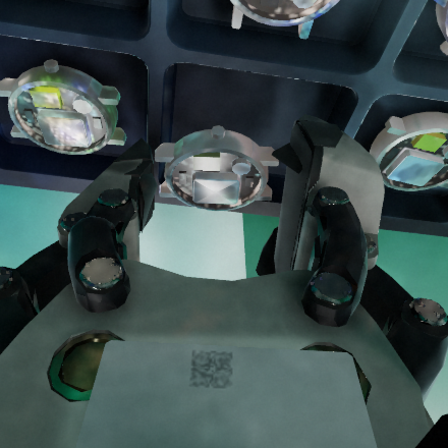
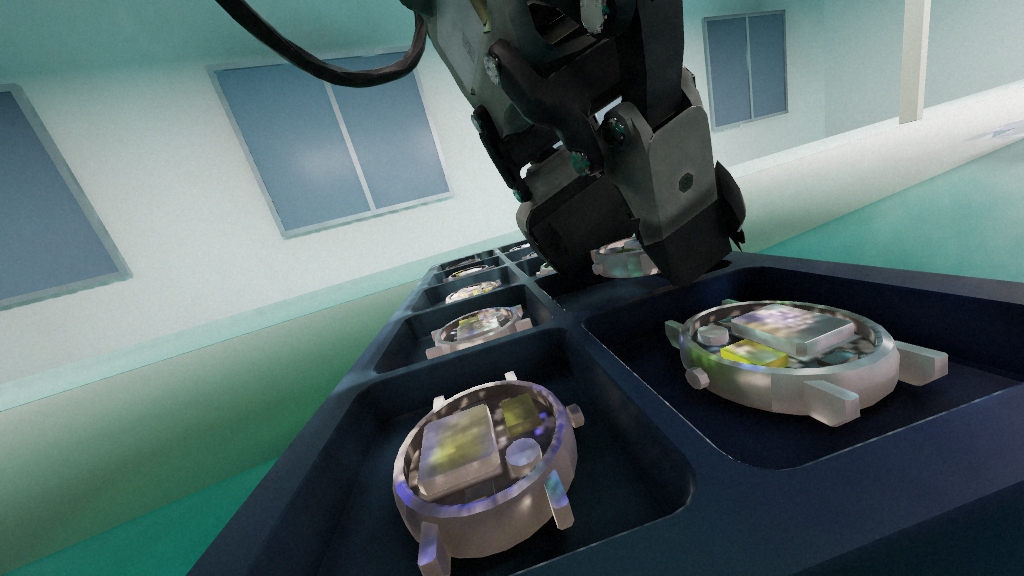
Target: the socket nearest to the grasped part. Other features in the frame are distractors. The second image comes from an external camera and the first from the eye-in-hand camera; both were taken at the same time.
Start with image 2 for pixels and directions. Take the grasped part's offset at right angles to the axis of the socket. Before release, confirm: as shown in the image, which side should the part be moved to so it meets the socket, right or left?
Left
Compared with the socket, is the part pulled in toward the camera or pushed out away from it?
Pulled in
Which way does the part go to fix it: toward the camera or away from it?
Away from the camera, 5.2 mm.
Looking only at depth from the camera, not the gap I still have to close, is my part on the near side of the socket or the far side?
It's on the near side.
